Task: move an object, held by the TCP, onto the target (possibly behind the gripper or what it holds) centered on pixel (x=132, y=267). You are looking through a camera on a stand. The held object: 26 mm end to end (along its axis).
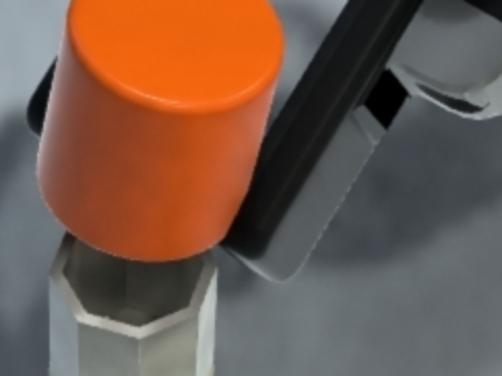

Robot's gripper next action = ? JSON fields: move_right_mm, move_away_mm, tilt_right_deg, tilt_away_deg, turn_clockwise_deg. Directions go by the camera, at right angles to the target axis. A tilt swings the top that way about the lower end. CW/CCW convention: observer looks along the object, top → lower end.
{"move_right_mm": -0.6, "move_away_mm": -8.9, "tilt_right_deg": -8, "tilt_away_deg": -7, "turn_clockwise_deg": 0}
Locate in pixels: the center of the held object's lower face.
[140, 184]
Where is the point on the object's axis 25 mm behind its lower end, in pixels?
[175, 35]
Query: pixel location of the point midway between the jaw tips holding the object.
[153, 202]
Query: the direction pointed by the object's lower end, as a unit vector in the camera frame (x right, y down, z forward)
[-0.17, 0.63, 0.76]
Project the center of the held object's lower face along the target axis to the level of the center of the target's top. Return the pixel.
[139, 203]
